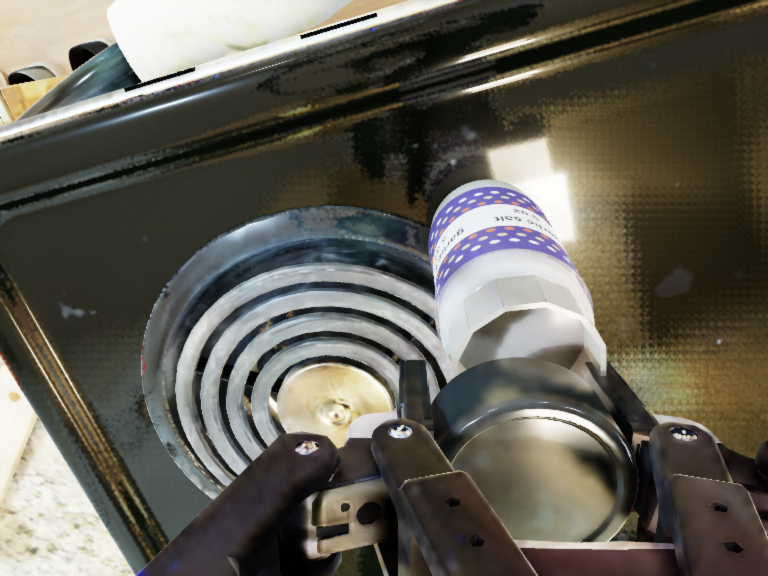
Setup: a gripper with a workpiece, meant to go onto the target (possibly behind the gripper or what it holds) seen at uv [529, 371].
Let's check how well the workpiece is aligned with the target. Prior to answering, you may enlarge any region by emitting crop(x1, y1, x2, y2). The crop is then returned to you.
crop(310, 250, 630, 570)
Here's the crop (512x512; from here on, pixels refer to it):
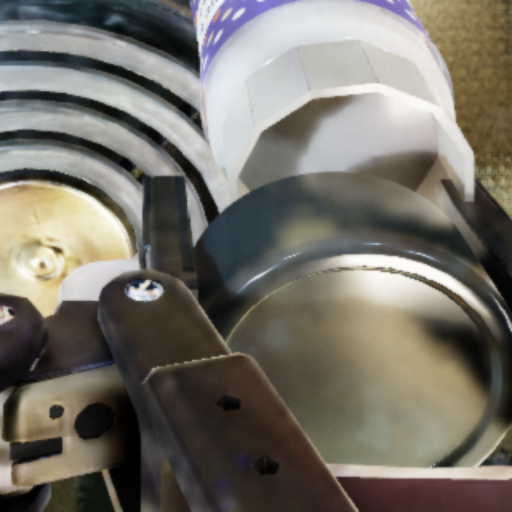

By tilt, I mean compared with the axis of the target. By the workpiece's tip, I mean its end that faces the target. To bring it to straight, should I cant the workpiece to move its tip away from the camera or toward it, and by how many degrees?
Tip toward the camera, 3°

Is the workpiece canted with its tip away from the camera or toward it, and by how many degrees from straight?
Tip away from the camera, 3°

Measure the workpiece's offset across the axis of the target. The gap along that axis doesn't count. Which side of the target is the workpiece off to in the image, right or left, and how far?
Left, 8 mm

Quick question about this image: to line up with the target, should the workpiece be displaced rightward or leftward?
It should be displaced rightward.

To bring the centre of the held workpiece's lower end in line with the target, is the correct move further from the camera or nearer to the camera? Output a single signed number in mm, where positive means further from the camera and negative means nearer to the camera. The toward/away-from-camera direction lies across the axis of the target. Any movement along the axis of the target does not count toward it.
-10

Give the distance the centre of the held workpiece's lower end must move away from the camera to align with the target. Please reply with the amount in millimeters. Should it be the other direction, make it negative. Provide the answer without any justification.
-10

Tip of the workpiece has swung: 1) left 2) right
1

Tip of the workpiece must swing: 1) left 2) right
2
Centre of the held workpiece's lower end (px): [325, 296]
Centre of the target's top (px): [350, 193]
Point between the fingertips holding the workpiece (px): [304, 225]
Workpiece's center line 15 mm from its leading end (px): [345, 359]
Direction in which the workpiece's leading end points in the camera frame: [0.02, -0.35, 0.94]
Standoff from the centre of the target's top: 11 mm
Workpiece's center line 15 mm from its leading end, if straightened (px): [341, 364]
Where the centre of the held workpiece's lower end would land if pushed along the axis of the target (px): [315, 254]
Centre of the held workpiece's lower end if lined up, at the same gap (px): [363, 233]
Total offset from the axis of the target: 13 mm
